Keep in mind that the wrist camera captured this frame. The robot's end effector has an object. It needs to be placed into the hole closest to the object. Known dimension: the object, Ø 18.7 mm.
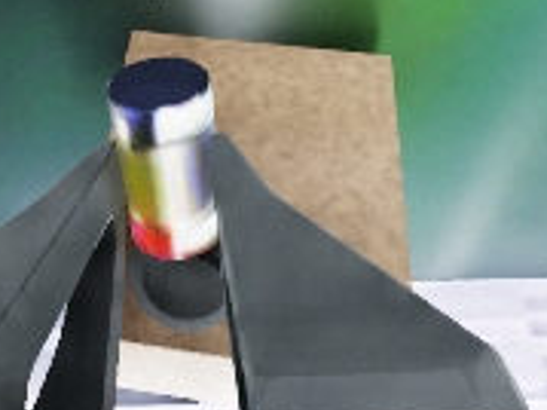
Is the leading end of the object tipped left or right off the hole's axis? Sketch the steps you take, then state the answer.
Leading end at (178, 225)
30 mm back along its center line: (160, 99)
If it were straight, that would be at (178, 150)
The difference has a component of 20.1 px left
At about 5.74 px/mm, that's 20.1 / 5.74 = 3.5 mm
Its back end leans asin(3.5 / 30) = 7° that way, so its leading end points right
Answer: right

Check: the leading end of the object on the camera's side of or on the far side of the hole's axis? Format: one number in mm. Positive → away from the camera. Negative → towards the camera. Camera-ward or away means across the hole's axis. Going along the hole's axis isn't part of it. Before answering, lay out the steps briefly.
Leading end at (178, 225), hole at (187, 269)
Gap along the axis ≈ 7.9 mm
Pushed straight in, it lands at (178, 241)
Its miss has a component of 27.4 px away from the camera
Scale that way ≈ 4.81 px/mm
Offset = 27.4 / 4.81 = 5.7 mm
Answer: 5.7

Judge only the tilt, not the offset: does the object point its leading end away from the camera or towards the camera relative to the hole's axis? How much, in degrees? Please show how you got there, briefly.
If it were straight, the object would be seen about 23° from end-on
It's seen about 47° from end-on
Its back end leans 47 - 23 = 24° away from the camera, so its leading end points towards the camera
Answer: towards, 24°

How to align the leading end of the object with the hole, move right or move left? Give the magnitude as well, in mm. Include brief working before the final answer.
Leading end at (178, 225), hole at (187, 269)
Gap along the axis ≈ 7.9 mm
Pushed straight in, it lands at (178, 241)
Its miss has a component of 9.2 px left
Scale that way ≈ 4.87 px/mm
Offset = 9.2 / 4.87 = 1.9 mm
Answer: right, 1.9 mm

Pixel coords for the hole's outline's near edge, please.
(187, 320)

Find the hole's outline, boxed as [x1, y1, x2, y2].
[139, 223, 236, 320]
